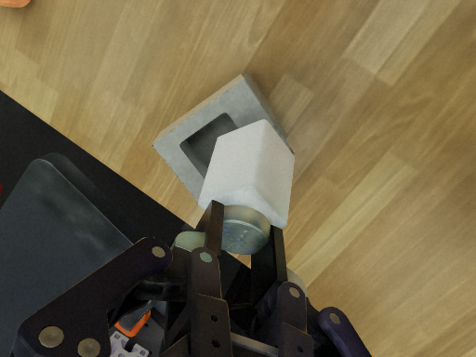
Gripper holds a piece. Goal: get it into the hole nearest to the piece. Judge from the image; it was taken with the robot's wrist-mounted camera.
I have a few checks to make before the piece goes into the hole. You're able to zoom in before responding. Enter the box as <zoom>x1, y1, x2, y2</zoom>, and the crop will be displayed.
<zoom>140, 40, 410, 310</zoom>
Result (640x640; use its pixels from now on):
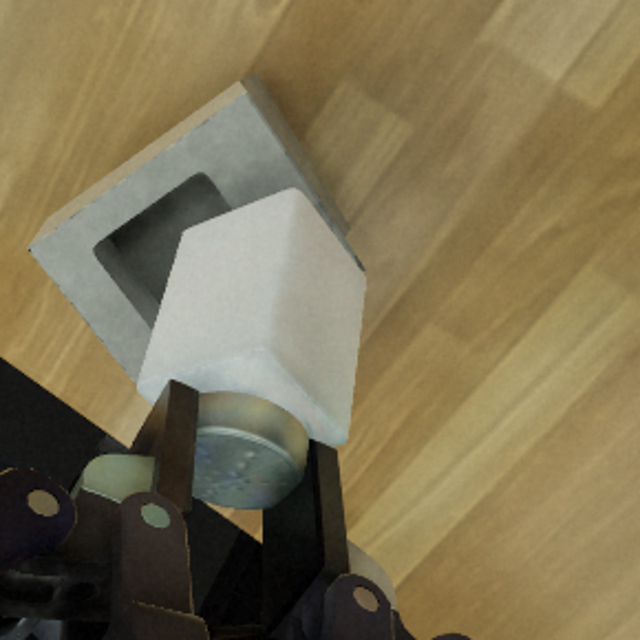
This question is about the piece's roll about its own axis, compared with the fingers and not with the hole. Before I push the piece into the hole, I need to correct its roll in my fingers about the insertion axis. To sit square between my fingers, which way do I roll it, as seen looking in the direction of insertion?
Counterclockwise
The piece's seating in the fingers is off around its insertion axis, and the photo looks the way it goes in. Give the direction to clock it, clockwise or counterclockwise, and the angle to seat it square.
counterclockwise, 30°
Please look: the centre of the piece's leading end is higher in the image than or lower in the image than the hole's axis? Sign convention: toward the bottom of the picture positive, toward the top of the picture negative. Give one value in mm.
-8
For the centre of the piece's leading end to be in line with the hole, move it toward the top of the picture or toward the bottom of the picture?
Down
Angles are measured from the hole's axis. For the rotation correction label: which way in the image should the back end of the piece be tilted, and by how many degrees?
Right, 12°
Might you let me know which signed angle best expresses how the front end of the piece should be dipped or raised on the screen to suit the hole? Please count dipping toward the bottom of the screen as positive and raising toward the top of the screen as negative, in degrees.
+31°
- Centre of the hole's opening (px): [187, 265]
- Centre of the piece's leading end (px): [275, 253]
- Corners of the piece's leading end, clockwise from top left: [179, 228], [297, 180], [370, 278], [256, 315]
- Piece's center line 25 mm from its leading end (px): [260, 328]
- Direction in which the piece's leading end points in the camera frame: [0.18, -0.75, 0.63]
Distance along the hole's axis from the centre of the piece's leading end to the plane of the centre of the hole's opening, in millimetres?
Unclear when looking along the axis: about 2 to 28 mm. A side view would settle it.
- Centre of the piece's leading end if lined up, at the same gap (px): [186, 283]
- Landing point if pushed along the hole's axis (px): [269, 237]
